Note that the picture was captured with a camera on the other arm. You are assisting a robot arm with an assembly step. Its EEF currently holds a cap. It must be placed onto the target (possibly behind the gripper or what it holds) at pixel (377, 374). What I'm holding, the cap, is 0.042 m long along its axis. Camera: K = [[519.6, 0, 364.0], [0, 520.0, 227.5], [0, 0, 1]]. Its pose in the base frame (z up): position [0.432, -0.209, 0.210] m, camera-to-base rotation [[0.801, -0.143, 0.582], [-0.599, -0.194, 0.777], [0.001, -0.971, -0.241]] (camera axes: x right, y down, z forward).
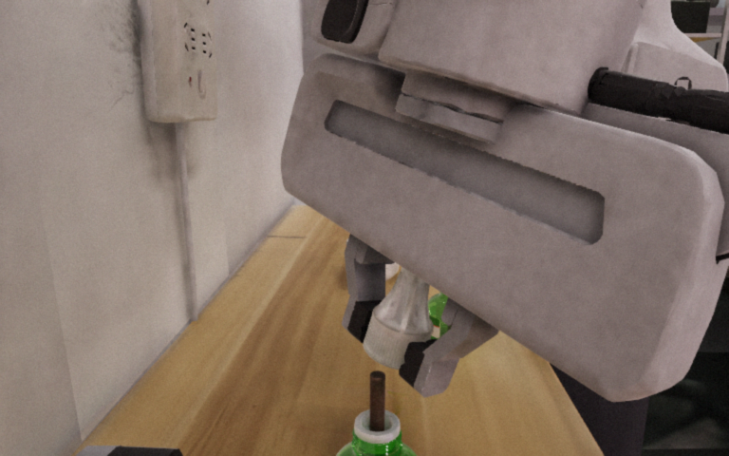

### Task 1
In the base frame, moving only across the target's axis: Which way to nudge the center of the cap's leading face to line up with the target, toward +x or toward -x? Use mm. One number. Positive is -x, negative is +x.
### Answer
+8.4
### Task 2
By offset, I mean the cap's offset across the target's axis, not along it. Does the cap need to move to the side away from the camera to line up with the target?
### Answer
No
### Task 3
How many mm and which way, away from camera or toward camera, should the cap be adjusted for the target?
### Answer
4.6 mm toward the camera.
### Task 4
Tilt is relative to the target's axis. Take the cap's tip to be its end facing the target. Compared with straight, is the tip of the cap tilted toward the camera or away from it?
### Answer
The tip is tilted 3° away from the camera.
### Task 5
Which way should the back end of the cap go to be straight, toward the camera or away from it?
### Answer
Away from the camera, by 3°.
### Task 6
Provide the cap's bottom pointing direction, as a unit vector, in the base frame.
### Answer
[-0.14, 0.19, -0.97]
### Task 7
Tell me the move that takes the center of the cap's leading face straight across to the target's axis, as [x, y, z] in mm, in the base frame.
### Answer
[-8.4, 1.0, 0.0]
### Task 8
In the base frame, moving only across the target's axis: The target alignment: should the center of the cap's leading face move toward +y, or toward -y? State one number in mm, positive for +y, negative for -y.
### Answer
+1.0
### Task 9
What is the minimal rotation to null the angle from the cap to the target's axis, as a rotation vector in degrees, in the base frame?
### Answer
[-11, -8, 0]
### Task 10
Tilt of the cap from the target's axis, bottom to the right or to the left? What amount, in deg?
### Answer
13° left
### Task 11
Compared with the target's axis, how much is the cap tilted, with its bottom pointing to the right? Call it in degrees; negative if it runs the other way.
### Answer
-13
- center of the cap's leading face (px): [393, 351]
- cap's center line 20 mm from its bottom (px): [405, 312]
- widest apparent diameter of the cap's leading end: 64 px
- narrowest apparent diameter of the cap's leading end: 32 px
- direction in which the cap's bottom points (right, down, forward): [-0.23, 0.93, 0.30]
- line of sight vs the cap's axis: 60°
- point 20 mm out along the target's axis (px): [378, 332]
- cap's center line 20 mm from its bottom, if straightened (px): [394, 310]
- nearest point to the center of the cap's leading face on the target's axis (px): [377, 356]
